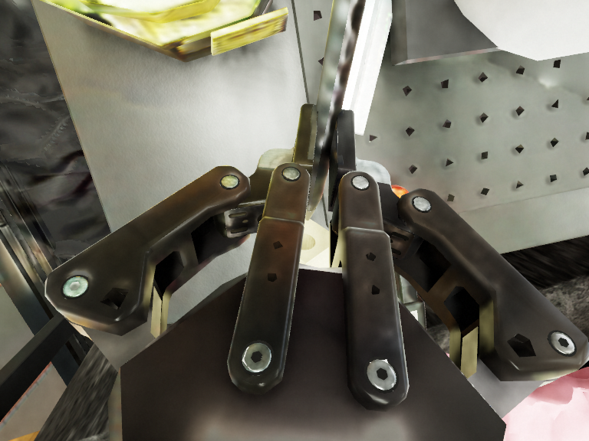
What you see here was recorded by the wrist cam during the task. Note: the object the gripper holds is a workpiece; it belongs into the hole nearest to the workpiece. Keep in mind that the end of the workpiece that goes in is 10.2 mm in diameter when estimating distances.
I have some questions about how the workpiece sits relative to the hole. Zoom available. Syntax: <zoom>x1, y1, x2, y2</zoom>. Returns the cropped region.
<zoom>220, 120, 370, 270</zoom>
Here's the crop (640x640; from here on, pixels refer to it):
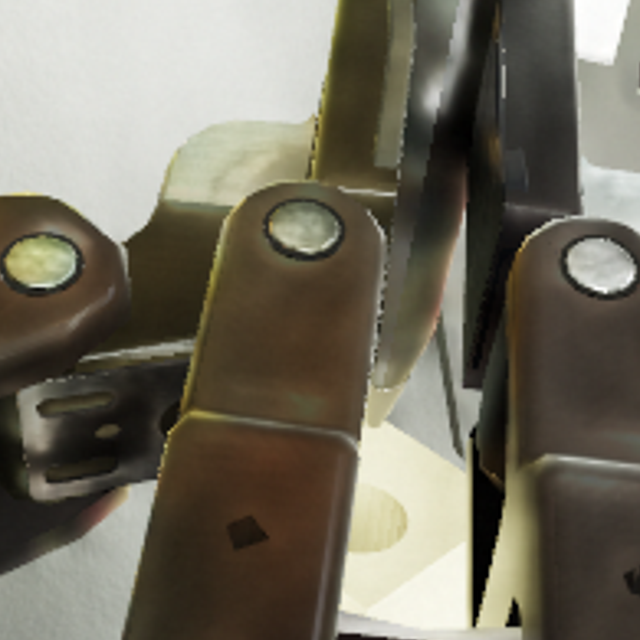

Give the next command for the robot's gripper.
Tilt the workpiece's tail end 12° to the far side, pivoting on its leading end. Shift the workpiece 2.2 mm to the near side. Then push it straight in.

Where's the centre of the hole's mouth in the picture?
x=355, y=516

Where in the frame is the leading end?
x=373, y=422

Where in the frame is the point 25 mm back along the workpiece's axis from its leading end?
x=400, y=280

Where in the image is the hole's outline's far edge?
x=359, y=482

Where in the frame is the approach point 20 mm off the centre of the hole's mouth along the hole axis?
x=372, y=395

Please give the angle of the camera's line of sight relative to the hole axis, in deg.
48

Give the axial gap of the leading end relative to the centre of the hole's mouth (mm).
14.2

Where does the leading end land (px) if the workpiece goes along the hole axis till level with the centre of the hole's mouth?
x=361, y=506
